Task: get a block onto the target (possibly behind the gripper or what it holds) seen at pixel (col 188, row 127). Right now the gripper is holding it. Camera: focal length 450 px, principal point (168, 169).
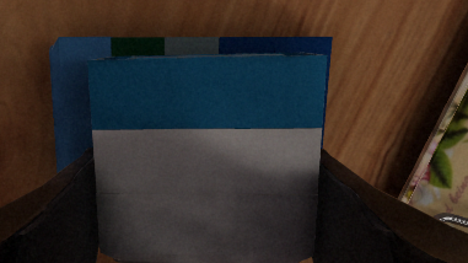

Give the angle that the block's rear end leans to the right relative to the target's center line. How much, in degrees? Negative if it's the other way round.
0
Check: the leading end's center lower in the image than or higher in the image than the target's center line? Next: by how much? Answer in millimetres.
3.5 mm lower
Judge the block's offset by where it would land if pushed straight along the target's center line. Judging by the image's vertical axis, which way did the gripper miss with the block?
Down
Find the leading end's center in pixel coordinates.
(205, 141)
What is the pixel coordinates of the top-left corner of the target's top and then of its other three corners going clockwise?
(53, 36), (333, 35), (317, 214), (64, 206)
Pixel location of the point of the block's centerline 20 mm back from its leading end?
(204, 155)
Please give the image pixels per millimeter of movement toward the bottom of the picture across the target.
2.7
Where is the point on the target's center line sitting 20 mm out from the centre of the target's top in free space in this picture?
(185, 137)
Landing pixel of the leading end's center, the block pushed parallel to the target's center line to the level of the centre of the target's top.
(205, 137)
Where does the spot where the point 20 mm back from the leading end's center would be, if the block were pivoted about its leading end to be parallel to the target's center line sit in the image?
(204, 154)
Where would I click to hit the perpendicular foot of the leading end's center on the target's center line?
(187, 131)
